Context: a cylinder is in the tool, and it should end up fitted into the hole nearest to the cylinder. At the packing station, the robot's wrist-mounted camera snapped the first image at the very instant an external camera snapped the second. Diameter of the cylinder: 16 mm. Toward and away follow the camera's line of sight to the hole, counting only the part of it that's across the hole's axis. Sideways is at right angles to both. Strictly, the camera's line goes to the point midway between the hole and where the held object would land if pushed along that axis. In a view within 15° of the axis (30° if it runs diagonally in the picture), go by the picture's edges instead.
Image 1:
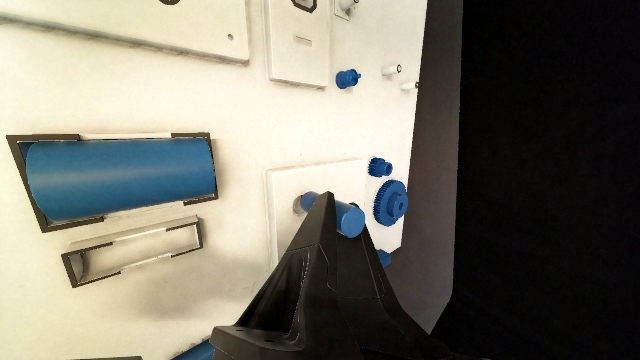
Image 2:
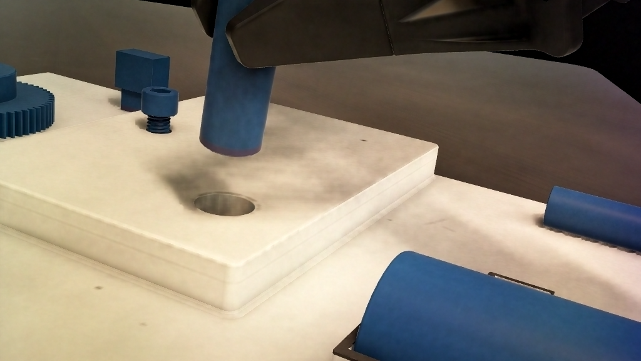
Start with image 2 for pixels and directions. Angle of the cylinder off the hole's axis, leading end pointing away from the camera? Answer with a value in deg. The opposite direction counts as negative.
8.4

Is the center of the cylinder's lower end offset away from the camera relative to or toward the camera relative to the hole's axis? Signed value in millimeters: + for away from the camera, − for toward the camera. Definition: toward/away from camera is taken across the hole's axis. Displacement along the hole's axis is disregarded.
-12.2

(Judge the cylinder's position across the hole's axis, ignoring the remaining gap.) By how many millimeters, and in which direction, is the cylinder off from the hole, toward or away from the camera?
12.2 mm toward the camera

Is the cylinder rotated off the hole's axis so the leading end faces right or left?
Left

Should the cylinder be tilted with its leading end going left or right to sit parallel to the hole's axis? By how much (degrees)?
Right, 3.6°

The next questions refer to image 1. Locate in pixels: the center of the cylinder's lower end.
(310, 202)

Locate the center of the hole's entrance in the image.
(301, 204)

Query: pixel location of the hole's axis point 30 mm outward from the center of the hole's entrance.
(324, 216)

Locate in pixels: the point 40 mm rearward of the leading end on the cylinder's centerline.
(343, 217)

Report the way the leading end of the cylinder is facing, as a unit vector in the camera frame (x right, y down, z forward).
[-0.50, -0.12, 0.85]

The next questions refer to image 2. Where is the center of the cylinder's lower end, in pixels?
(230, 143)

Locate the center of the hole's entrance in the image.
(224, 204)

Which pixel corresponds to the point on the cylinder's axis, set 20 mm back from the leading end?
(242, 70)

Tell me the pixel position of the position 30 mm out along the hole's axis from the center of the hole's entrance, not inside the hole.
(234, 100)

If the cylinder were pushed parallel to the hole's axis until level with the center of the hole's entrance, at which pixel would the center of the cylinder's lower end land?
(223, 220)

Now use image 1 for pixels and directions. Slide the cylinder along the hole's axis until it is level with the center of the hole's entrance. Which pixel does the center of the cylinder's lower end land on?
(294, 194)
